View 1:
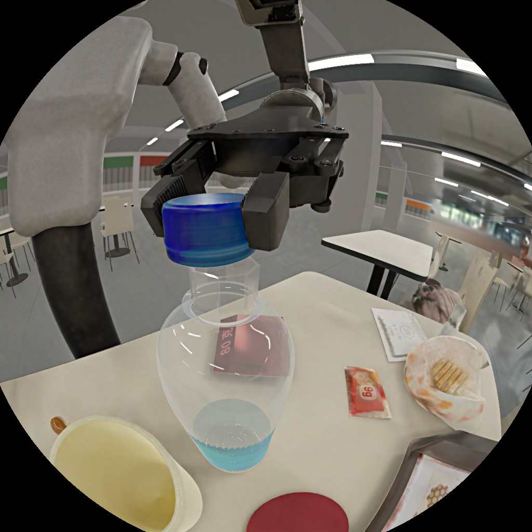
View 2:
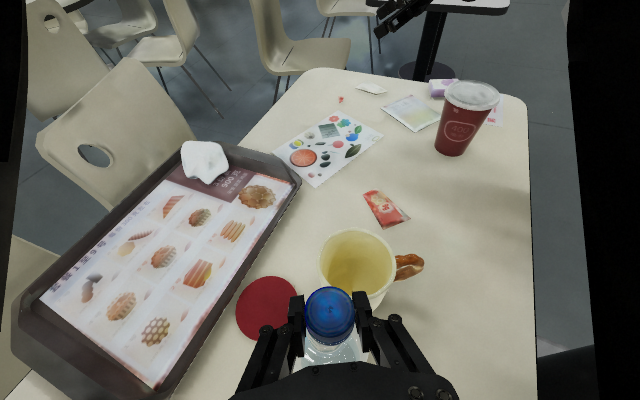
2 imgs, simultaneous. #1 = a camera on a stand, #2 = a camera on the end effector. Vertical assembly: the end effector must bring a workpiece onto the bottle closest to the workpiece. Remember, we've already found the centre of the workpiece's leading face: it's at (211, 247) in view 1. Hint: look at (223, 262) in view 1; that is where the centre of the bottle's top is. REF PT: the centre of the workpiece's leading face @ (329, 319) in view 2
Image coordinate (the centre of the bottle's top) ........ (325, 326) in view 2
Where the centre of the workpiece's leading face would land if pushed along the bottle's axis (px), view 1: (211, 263)
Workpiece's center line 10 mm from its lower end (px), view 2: (329, 313)
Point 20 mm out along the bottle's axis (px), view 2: (323, 318)
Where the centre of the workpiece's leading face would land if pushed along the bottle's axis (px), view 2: (330, 321)
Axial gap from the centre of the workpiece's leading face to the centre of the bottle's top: 5.9 mm
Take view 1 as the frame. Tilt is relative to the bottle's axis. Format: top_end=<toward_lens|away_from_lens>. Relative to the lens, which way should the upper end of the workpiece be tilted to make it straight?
top_end=away_from_lens
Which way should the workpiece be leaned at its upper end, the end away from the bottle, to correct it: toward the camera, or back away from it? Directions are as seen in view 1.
Back away from it
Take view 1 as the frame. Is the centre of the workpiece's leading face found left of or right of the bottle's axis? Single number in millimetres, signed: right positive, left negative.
-4.1
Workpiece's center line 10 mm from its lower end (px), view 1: (209, 219)
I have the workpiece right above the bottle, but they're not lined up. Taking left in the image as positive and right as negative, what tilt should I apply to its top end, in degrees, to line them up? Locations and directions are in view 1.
-4°
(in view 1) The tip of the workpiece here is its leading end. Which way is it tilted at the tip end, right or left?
right
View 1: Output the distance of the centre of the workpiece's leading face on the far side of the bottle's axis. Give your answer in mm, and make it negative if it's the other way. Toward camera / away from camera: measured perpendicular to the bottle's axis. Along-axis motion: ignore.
-0.3
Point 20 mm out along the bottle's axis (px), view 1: (224, 206)
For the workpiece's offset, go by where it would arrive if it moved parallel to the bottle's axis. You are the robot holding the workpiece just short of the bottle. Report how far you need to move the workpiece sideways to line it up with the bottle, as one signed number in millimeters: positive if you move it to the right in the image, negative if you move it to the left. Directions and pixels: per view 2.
-3.3 mm
